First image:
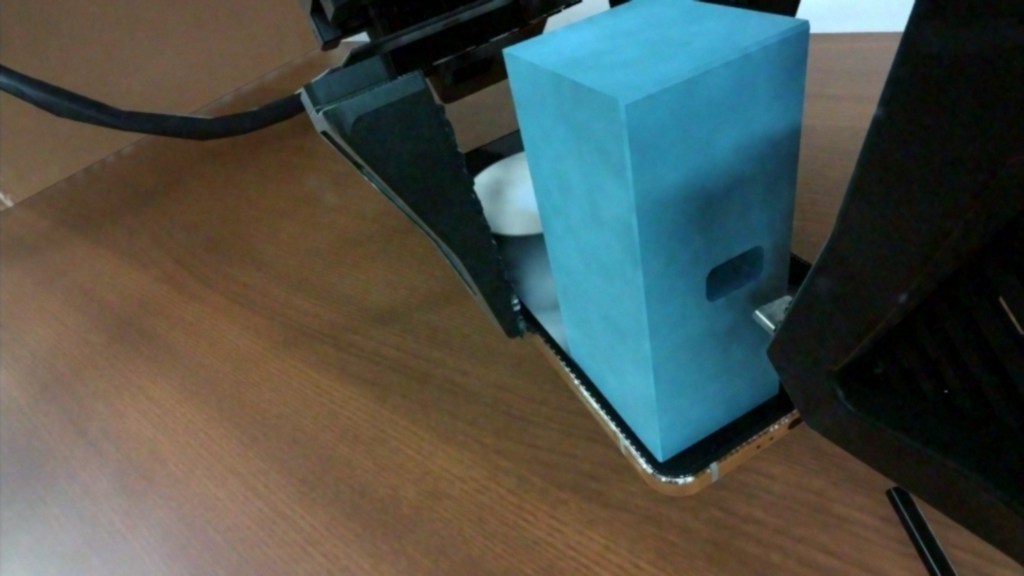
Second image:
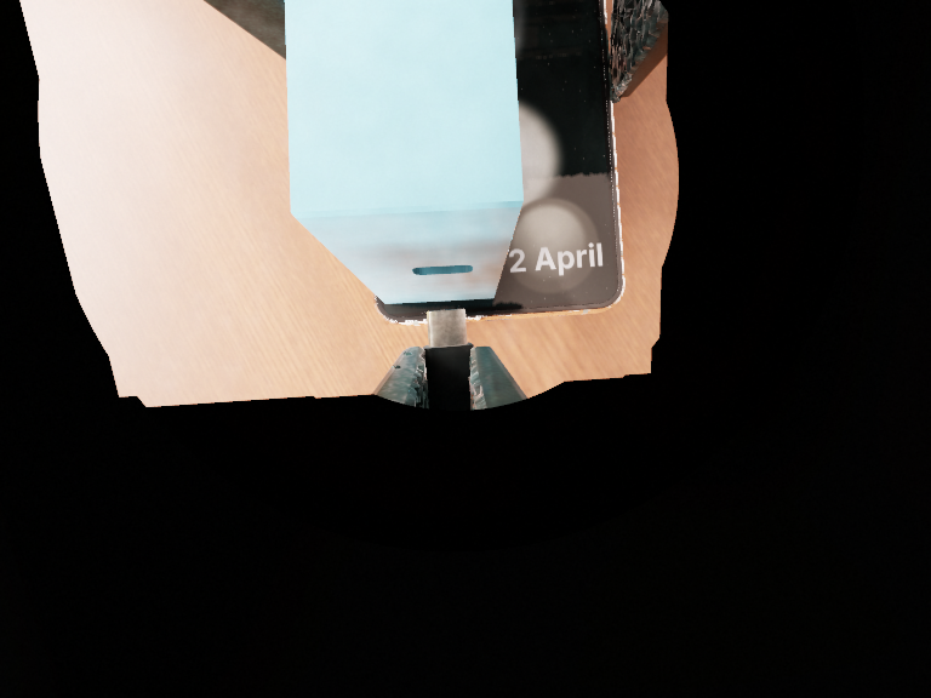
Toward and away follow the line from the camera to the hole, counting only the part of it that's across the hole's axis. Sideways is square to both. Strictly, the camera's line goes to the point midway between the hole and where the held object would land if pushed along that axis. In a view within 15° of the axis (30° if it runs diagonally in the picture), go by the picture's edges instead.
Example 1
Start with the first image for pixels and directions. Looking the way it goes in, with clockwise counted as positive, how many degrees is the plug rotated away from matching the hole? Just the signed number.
+10

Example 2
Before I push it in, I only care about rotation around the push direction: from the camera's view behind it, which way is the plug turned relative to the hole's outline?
Clockwise

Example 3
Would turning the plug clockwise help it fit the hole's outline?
No.

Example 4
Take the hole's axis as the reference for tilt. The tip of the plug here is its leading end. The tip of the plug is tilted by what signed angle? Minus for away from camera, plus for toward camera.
+10°

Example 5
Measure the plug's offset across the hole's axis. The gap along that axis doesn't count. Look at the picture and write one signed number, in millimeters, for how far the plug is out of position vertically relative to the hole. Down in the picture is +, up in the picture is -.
+1 mm

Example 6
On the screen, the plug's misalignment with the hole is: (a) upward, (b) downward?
(b) downward

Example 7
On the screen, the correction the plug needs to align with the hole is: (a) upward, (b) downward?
(a) upward

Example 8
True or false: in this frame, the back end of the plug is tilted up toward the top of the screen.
False

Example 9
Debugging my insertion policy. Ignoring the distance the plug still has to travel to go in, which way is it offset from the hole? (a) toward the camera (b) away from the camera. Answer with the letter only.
b
